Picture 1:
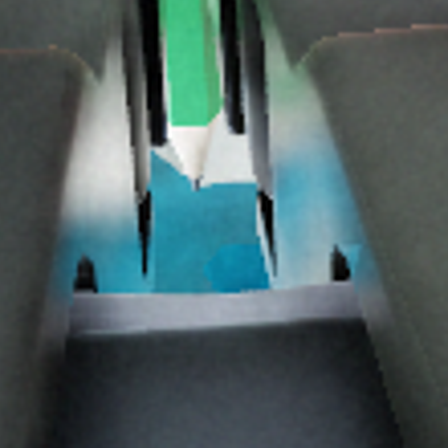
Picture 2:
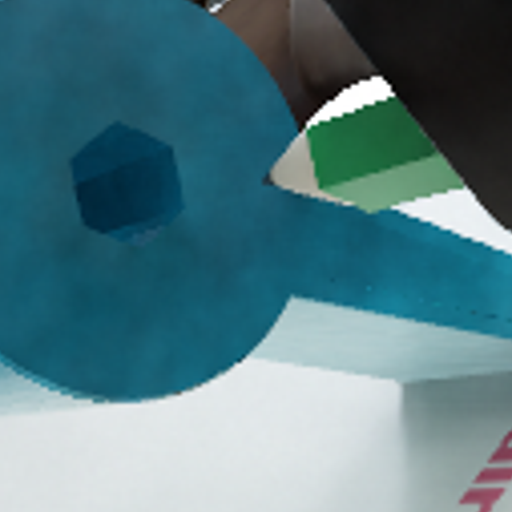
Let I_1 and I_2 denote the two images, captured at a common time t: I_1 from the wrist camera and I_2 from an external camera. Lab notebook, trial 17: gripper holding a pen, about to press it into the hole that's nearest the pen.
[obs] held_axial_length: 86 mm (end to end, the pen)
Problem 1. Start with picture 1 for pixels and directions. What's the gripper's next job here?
Move the pen 4.5 mm to the right and 4.9 mm nearer to the camera. Then push it straight in.
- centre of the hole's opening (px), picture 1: (242, 269)
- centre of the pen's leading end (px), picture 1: (196, 190)
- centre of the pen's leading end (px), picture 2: (264, 181)
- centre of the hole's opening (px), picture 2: (128, 184)
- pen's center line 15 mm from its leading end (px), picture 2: (389, 140)
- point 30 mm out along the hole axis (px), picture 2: (373, 92)
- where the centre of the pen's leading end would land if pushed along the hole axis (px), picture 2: (214, 197)
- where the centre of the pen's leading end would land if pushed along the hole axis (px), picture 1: (200, 240)
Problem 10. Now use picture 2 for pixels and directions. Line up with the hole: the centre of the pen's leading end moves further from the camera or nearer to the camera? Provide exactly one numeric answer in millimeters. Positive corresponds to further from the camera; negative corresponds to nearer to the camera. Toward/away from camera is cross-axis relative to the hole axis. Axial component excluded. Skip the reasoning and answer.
-6.0
